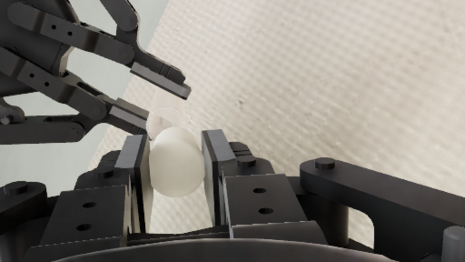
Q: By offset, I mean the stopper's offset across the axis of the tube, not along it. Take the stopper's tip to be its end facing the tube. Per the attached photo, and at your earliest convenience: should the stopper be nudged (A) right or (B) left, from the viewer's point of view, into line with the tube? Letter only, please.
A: B
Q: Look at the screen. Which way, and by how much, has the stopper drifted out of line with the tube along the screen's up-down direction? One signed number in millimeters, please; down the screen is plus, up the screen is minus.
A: -5.7 mm
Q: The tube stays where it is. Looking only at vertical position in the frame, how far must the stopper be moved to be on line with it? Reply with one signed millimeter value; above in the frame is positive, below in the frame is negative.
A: -5.7 mm
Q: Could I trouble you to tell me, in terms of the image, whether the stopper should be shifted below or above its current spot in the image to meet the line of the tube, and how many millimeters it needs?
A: Below, 5.7 mm
